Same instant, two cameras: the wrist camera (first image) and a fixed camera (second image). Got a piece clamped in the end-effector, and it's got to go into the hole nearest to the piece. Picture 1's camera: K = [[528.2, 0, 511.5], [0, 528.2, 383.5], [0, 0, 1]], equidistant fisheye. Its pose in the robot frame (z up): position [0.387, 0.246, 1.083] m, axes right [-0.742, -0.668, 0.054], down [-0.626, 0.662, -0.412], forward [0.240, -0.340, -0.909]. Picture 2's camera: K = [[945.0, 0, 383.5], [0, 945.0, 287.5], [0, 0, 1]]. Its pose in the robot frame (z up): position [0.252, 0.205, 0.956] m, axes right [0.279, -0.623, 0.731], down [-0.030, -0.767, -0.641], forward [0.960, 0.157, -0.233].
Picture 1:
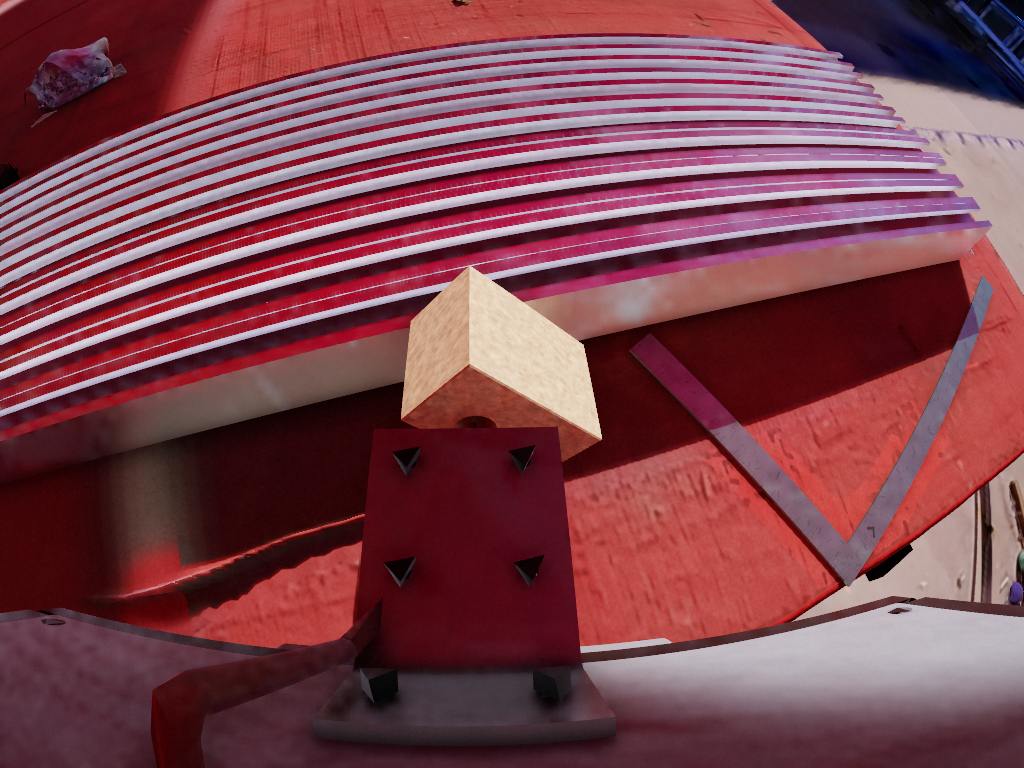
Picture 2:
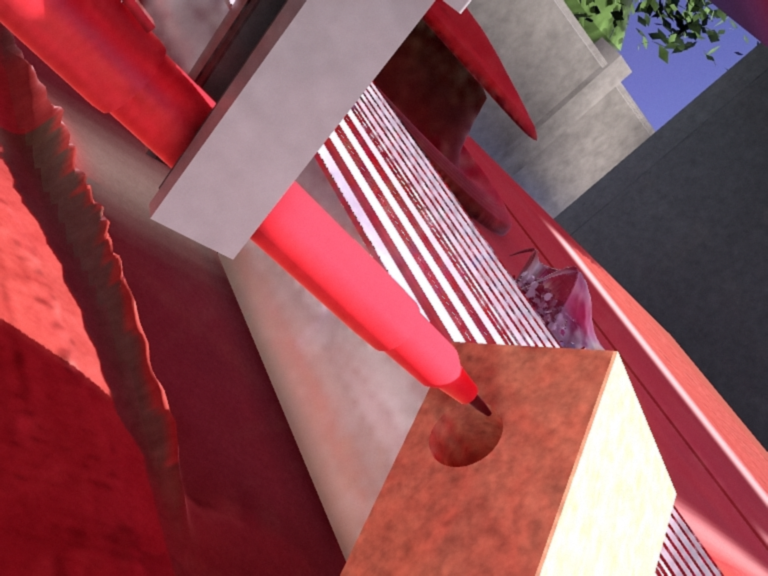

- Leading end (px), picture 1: [474, 421]
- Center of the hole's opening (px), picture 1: [475, 428]
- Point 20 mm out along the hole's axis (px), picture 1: [476, 477]
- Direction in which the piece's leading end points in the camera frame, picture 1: [-0.04, -0.88, 0.47]
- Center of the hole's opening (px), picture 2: [465, 433]
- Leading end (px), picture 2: [490, 415]
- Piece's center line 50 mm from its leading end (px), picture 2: [327, 261]
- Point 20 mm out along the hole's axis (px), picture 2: [425, 368]
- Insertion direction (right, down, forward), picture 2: [0.41, 0.68, 0.60]
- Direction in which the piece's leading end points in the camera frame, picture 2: [0.59, 0.57, 0.57]
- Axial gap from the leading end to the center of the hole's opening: 1.2 mm
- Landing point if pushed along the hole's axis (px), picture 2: [492, 418]
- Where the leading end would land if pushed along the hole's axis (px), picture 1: [474, 418]
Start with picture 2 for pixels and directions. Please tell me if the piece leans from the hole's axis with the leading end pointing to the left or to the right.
Right
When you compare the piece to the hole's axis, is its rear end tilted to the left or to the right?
Left
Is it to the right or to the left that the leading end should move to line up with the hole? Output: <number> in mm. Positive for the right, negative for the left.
-6.0
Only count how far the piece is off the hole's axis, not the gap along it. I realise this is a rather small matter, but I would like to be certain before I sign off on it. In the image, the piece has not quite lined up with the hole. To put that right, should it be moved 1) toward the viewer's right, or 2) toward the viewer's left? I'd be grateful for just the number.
2
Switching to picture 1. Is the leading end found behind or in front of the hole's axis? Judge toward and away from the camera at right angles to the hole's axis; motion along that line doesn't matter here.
In front
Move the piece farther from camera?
Yes
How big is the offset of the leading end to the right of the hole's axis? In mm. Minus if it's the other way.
-0.2
